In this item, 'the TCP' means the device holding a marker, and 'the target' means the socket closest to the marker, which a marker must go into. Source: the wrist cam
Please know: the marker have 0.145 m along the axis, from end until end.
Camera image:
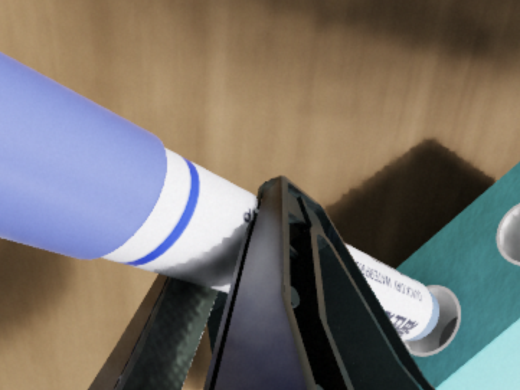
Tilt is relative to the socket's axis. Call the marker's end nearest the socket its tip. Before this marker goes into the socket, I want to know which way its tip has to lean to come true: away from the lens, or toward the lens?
Toward the lens
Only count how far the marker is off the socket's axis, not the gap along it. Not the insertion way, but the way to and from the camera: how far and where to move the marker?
2.1 mm closer to the camera
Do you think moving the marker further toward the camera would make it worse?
No
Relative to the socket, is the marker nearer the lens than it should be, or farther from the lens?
Farther
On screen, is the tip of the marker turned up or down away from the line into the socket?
up
